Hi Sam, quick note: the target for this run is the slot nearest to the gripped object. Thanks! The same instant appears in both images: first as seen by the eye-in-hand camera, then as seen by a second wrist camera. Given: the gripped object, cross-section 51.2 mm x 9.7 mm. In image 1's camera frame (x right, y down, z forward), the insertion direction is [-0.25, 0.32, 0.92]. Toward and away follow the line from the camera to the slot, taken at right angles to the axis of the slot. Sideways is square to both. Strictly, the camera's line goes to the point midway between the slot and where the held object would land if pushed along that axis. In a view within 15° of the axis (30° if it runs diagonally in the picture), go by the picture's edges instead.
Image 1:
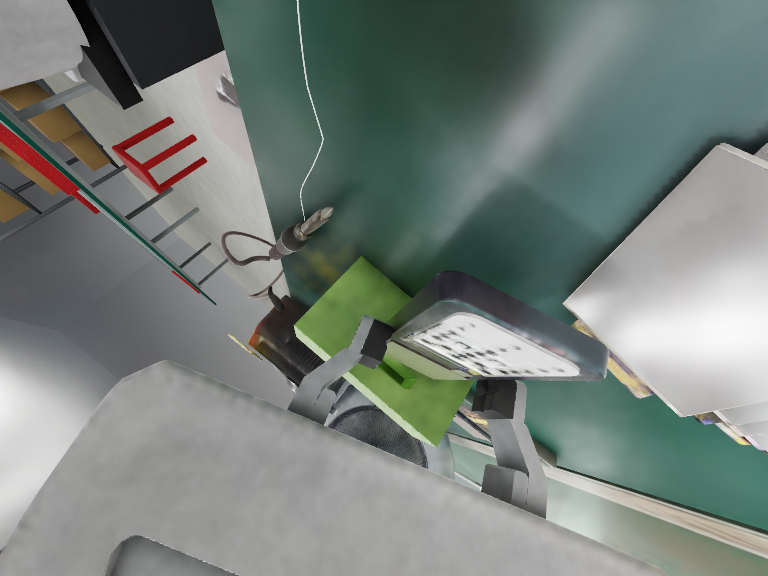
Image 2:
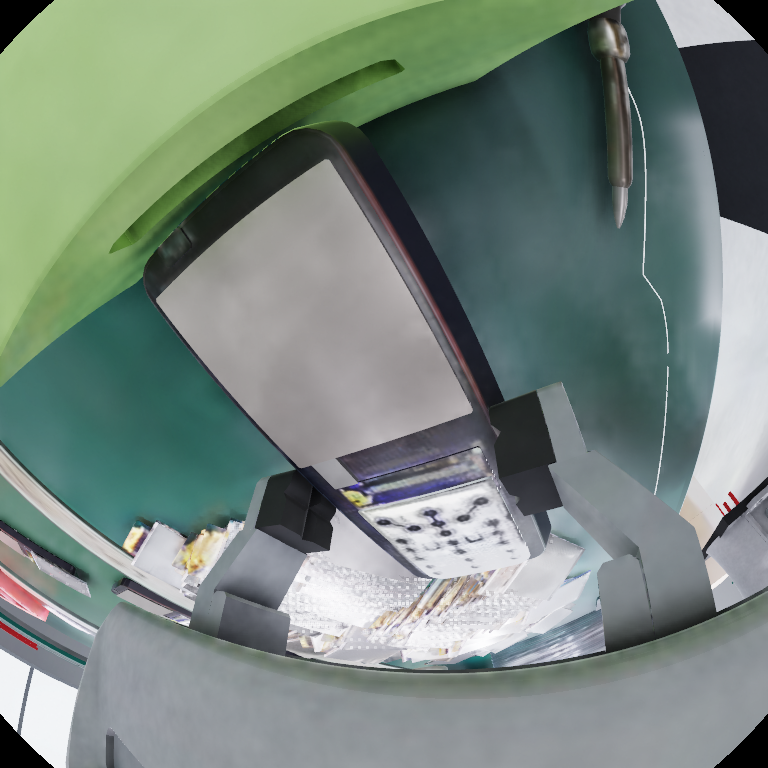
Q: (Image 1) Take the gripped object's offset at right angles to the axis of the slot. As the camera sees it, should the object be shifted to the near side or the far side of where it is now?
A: the near side

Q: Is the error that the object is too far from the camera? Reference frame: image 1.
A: Yes

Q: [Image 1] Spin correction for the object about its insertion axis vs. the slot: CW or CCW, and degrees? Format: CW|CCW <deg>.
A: CW 13.7

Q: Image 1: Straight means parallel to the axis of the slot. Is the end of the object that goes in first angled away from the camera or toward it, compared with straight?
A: away
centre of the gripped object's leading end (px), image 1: [403, 357]
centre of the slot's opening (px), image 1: [383, 359]
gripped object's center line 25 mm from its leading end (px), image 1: [413, 354]
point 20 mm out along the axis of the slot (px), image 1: [391, 356]
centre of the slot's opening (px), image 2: [245, 143]
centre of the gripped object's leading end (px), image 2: [217, 192]
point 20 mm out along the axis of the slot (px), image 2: [314, 253]
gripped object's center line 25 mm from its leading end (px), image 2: [295, 304]
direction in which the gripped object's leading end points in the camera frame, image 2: [-0.50, -0.73, -0.47]
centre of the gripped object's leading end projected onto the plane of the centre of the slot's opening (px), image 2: [211, 183]
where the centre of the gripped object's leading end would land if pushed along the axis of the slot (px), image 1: [402, 357]

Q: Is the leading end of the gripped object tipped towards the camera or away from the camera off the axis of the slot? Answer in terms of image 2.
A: away
